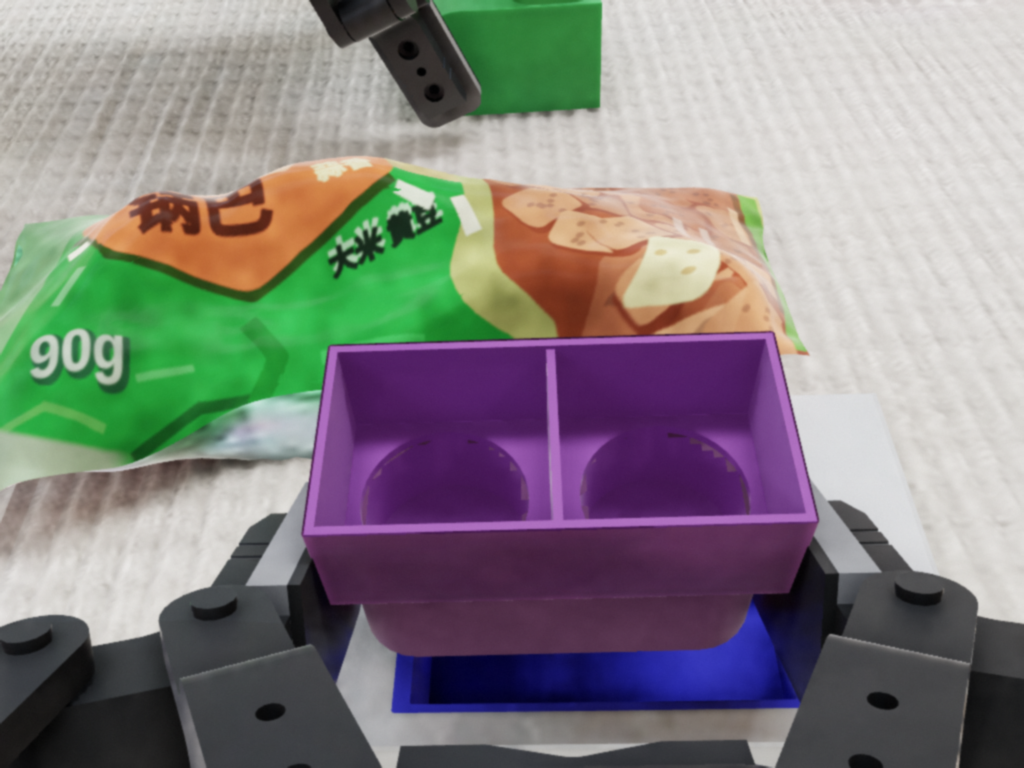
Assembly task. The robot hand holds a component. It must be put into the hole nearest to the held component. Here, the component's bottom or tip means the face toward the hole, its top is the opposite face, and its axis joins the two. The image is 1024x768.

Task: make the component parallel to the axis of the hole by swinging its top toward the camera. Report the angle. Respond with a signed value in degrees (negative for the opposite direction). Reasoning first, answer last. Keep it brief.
Bottom at (554, 571)
30 mm back along its center line: (554, 466)
If it were straight, that would be at (551, 449)
The difference has a component of 15.9 px toward the camera
At about 5.5 px/mm, that's 15.9 / 5.5 = 2.9 mm
Its top leans asin(2.9 / 30) = 6° that way, so its bottom points away from the camera
Answer: -6
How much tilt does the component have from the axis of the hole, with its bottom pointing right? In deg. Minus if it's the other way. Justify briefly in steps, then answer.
Bottom at (554, 571)
30 mm back along its center line: (554, 466)
If it were straight, that would be at (551, 449)
The difference has a component of 3.4 px right
At about 7.2 px/mm, that's 3.4 / 7.2 = 0.5 mm
Its top leans asin(0.5 / 30) = 1° that way, so its bottom points left
Answer: -1
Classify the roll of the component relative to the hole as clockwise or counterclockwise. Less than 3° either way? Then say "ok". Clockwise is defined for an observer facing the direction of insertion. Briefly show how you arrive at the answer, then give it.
Across its bottom, its midline runs from (369, 576) to (741, 566)
Matched to the hole, that would run from (369, 573) to (741, 569)
So it's rolled about 1° counterclockwise
Answer: ok
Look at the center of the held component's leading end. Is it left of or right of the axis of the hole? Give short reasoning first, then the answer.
Bottom at (554, 571), hole at (606, 611)
Gap along the axis ≈ 11.5 mm
Pushed straight in, it lands at (555, 609)
Its miss has a component of 50.4 px left
Scale that way ≈ 5.92 px/mm
Offset = 50.4 / 5.92 = 8.5 mm
Answer: Left
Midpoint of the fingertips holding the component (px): (554, 537)
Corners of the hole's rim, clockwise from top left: (424, 535), (780, 528), (818, 699), (409, 704)
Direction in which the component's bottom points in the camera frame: [0.04, 0.63, 0.77]
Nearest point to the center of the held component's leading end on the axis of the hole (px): (607, 572)
